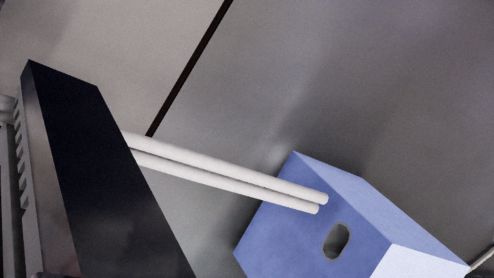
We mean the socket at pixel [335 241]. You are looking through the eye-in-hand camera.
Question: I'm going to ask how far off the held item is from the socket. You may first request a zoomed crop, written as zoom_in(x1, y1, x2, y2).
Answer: zoom_in(190, 88, 380, 278)
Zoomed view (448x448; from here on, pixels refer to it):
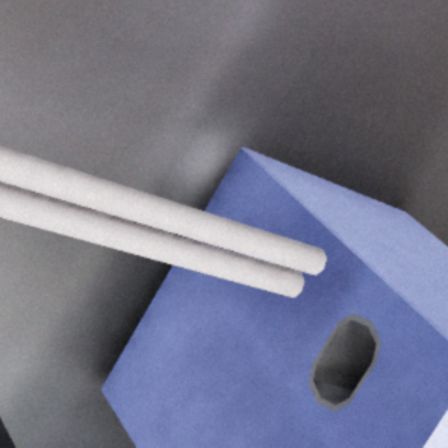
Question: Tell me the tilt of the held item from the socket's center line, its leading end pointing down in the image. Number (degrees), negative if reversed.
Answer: -1
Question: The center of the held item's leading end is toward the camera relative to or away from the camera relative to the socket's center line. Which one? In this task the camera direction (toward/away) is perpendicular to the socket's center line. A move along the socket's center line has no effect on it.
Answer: Away
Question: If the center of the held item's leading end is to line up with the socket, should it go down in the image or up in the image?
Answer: Down
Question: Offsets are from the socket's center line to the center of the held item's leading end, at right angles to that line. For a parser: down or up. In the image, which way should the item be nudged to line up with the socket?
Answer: down
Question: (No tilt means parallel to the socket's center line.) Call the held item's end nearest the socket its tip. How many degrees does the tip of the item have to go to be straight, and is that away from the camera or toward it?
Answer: 3°, toward the camera
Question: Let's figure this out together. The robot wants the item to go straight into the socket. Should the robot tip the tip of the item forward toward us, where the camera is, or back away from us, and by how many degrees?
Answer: Forward toward us, 3 degrees.
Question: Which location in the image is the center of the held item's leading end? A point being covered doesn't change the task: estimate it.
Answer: x=308, y=273
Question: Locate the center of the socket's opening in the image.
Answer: x=343, y=362
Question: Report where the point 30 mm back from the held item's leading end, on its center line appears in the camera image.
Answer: x=92, y=209
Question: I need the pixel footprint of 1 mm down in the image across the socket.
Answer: 9.2
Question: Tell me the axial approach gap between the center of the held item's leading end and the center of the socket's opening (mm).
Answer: 7.0 mm
